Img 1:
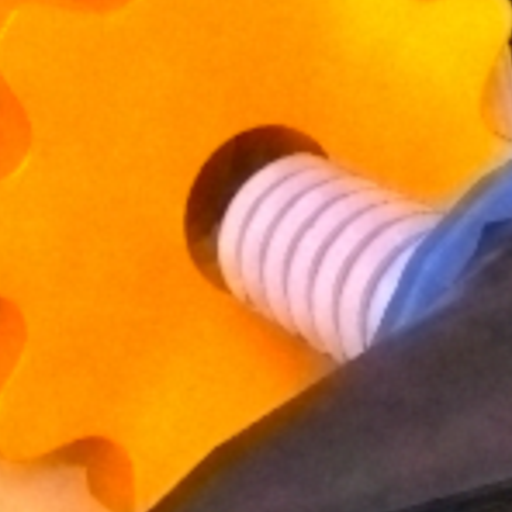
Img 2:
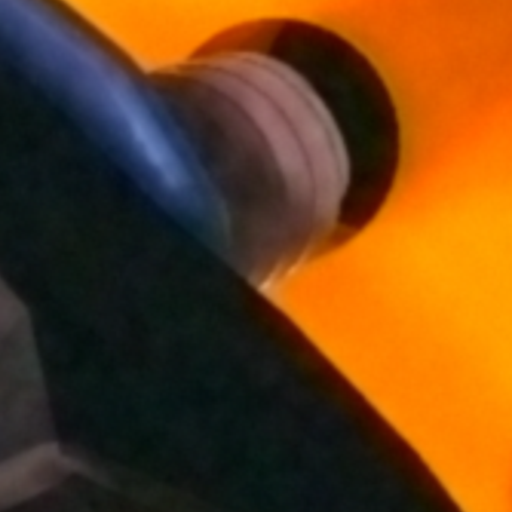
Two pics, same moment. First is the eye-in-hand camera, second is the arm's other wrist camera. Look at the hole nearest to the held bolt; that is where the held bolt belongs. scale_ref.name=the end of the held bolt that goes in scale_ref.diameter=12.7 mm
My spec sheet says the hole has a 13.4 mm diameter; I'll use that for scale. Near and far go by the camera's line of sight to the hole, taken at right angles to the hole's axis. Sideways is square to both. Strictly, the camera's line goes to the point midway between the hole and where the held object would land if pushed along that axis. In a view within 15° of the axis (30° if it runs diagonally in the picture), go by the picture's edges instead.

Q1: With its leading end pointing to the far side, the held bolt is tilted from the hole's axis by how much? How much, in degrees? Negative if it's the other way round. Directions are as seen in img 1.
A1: +5
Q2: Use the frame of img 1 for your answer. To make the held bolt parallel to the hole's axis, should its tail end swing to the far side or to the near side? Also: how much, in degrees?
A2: far side, 5°
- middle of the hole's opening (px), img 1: (264, 211)
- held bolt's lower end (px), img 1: (284, 222)
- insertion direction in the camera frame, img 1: [-0.51, -0.15, 0.85]
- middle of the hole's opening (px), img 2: (277, 138)
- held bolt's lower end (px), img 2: (255, 147)
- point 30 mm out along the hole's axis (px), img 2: (93, 189)
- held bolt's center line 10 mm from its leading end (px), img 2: (187, 175)
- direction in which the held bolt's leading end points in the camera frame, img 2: [0.54, -0.09, 0.84]
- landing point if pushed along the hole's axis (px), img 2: (274, 142)
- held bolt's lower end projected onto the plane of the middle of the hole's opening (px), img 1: (261, 210)
